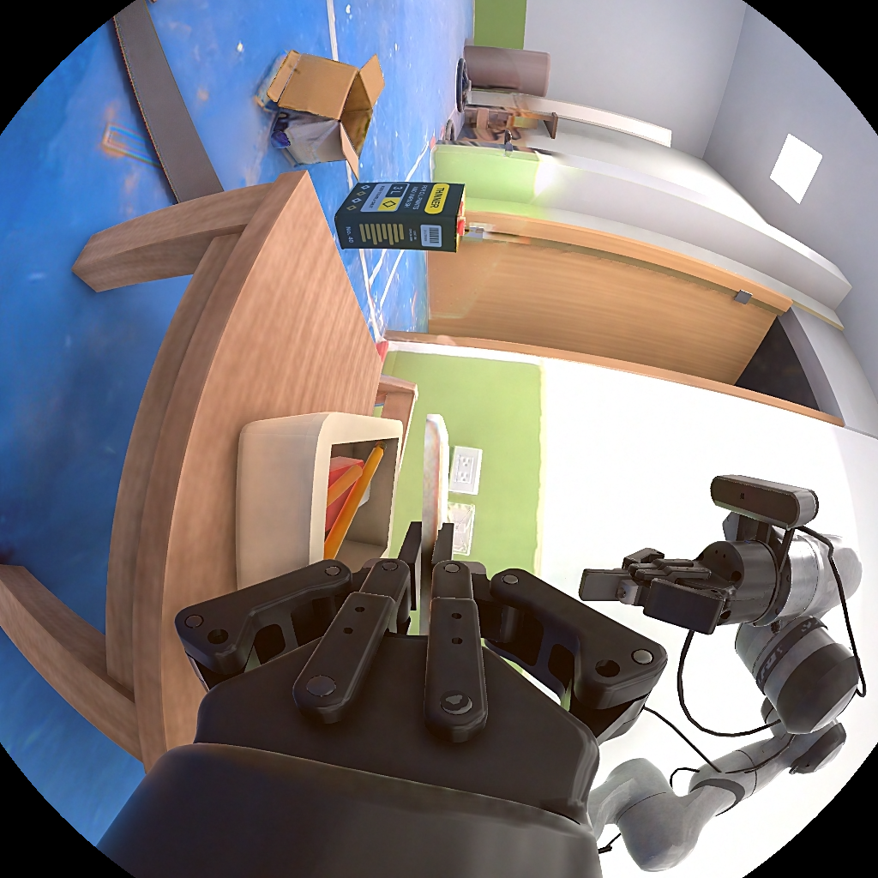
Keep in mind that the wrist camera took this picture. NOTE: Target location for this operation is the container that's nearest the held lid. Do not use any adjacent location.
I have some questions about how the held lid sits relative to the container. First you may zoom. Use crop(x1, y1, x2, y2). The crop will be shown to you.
crop(90, 330, 590, 830)
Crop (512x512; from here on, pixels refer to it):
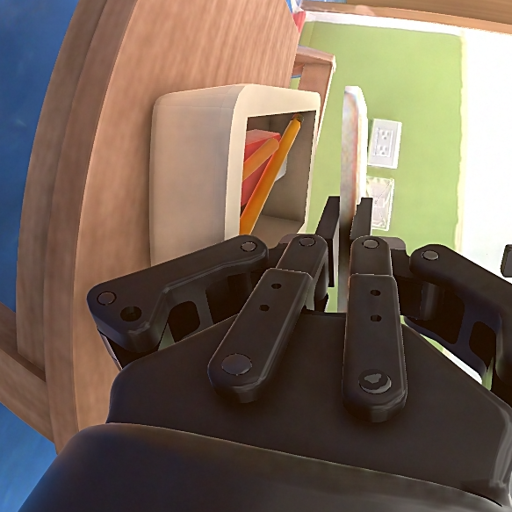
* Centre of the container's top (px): [285, 188]
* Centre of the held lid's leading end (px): [351, 196]
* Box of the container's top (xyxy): [225, 80, 322, 358]
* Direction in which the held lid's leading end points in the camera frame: [-1.00, -0.03, 0.04]
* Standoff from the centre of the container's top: 37 mm
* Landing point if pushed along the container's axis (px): [292, 188]
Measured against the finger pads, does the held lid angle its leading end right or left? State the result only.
Left
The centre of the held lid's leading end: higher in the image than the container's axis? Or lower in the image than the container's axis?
Higher
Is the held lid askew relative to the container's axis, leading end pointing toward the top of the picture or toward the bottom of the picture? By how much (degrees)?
5.6° down
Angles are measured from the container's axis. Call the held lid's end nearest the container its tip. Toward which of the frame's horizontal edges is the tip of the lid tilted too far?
Toward the bottom edge
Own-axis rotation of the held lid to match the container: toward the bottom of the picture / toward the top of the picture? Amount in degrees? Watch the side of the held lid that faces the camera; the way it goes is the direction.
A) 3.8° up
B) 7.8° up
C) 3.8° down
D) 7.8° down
C
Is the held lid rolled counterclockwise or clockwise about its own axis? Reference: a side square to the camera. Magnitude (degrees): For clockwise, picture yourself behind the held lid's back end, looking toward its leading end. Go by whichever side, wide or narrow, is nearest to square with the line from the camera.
10.8° counterclockwise
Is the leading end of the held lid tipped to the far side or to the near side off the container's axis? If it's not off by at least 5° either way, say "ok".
ok
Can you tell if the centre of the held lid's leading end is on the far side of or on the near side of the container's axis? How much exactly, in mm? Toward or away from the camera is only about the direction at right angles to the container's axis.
Unclear from this view: somewhere between 12 mm to the far side and 23 mm to the far side. I'd look again from closer, or from another side.
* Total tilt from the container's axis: 5.6°
